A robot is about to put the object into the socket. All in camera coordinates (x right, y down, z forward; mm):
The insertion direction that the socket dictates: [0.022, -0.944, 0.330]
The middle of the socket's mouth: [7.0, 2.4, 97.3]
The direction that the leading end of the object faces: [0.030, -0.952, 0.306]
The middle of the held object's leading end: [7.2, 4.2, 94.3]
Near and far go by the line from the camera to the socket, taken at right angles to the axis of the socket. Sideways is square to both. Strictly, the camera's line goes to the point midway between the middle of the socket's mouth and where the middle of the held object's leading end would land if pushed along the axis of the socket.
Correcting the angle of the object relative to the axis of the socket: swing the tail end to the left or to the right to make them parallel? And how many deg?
right, 0.5 degrees
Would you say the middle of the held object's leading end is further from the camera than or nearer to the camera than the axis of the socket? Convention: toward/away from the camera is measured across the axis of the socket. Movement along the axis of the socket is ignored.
nearer
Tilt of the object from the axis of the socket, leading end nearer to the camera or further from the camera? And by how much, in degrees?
nearer, 1.4 degrees
